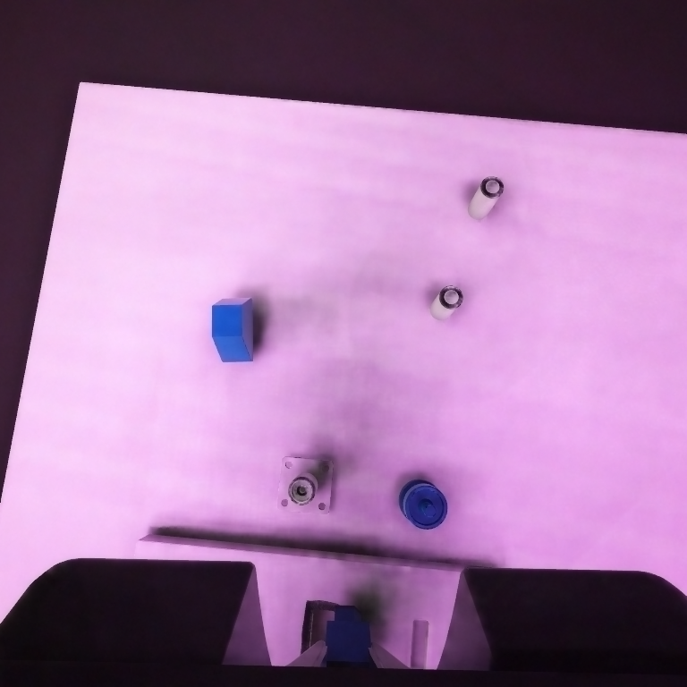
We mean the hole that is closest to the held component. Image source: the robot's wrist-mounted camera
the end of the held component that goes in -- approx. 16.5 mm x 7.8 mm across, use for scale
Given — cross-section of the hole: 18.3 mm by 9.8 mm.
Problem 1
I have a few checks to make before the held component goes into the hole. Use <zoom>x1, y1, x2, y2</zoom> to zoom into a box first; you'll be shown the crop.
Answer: <zoom>250, 517, 420, 687</zoom>
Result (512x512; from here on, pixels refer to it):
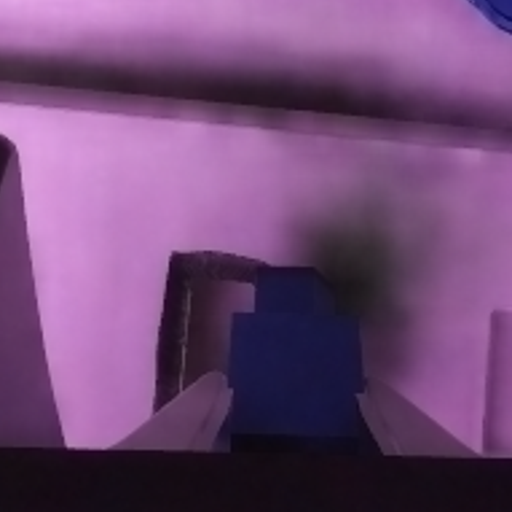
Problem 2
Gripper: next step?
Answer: Swing the held component's back end 15° closer to the camera, pivoting on its leading end. Roll it 4° clockwise, as seen from its back end. Move the held component 6.5 mm left and 4.6 mm farther from the camera. Then slide it straight in.
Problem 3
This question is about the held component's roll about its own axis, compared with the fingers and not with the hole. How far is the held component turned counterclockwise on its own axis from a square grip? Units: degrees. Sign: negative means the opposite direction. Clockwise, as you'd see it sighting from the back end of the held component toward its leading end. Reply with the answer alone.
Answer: -1
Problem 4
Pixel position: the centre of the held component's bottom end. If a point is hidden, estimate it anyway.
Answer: (293, 344)
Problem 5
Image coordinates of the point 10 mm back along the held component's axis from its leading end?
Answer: (293, 414)
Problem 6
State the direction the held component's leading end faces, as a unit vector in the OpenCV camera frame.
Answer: [0.01, -0.10, 0.99]
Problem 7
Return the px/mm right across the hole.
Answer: 9.8
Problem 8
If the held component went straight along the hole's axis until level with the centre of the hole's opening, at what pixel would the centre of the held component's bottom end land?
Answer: (293, 329)
